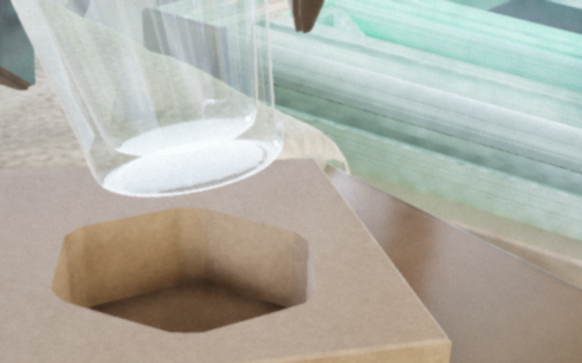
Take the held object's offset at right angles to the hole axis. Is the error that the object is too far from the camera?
Yes
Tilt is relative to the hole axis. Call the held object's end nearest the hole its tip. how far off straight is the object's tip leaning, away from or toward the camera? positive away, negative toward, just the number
-5.5°
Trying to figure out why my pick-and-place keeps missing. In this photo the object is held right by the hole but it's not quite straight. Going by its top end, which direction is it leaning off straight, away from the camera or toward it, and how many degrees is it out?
Away from the camera, 5.5°
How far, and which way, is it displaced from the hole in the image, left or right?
1 mm right
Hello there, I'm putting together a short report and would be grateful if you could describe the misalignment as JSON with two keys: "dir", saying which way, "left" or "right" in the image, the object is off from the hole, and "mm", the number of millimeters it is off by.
{"dir": "right", "mm": 1}
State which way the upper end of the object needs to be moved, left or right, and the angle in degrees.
Right, 12.3 degrees
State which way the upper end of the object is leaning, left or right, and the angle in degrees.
Left, 12.3 degrees
